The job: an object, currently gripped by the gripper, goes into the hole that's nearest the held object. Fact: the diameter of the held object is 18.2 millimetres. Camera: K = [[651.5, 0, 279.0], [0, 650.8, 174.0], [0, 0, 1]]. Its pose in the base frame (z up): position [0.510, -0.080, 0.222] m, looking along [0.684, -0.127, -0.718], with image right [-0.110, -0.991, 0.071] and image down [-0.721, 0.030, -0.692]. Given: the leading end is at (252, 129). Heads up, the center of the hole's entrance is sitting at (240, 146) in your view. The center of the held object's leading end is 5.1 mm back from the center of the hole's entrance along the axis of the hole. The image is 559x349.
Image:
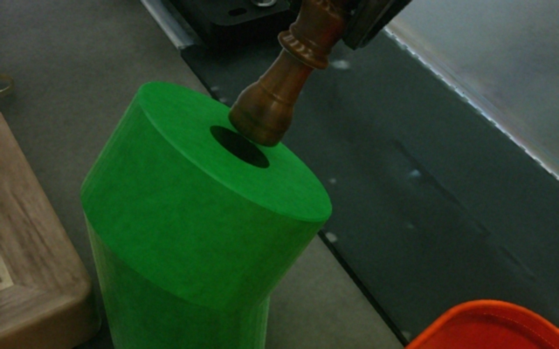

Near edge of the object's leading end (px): (246, 138)
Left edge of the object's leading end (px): (227, 113)
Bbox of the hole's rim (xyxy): [209, 125, 269, 168]
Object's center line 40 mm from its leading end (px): (323, 20)
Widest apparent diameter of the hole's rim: 71 px
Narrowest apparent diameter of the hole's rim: 20 px
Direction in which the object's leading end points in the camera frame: [-0.52, 0.76, 0.39]
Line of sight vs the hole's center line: 73°
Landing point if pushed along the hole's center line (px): (243, 142)

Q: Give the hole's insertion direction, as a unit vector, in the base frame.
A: [-0.31, 0.54, -0.79]

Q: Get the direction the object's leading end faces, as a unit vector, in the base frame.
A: [-0.22, 0.49, -0.84]

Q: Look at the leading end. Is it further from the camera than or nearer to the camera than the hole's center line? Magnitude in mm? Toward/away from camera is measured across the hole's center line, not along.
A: Further, 5.4 mm

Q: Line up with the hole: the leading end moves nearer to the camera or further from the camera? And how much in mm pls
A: Nearer, 5.4 mm

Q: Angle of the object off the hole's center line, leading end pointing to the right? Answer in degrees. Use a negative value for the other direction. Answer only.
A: 1

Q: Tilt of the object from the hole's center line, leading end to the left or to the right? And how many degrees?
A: Right, 1°

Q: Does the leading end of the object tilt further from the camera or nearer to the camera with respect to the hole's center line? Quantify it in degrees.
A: Further, 6°

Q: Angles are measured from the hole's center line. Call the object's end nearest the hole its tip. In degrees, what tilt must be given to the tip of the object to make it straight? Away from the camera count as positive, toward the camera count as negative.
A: -6°

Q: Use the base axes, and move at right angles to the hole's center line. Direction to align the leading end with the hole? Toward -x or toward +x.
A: -x

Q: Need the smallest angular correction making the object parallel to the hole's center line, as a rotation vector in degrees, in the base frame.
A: [4, 5, 2]
